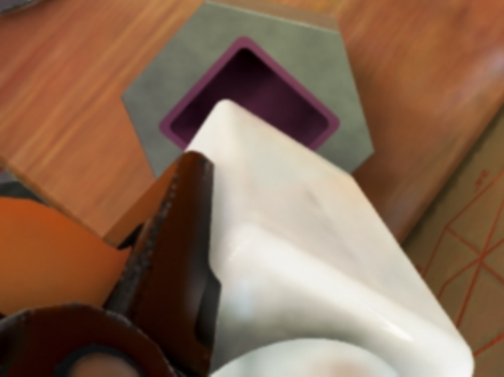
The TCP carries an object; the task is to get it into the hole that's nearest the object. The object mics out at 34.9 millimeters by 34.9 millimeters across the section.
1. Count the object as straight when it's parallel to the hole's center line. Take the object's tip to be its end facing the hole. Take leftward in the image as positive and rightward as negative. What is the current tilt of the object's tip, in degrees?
8°

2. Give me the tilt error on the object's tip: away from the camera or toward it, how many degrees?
Away from the camera, 14°

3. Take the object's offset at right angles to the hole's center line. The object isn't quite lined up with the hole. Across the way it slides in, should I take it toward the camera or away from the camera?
away

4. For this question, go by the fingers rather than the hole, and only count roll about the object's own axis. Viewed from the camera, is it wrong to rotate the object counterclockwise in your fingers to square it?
Yes

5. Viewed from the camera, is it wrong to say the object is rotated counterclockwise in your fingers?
No

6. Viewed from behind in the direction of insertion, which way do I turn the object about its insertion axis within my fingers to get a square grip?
Clockwise

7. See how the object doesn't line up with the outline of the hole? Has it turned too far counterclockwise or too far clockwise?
counterclockwise

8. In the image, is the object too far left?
No

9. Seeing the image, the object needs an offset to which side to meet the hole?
The left

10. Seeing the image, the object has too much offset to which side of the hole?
The right
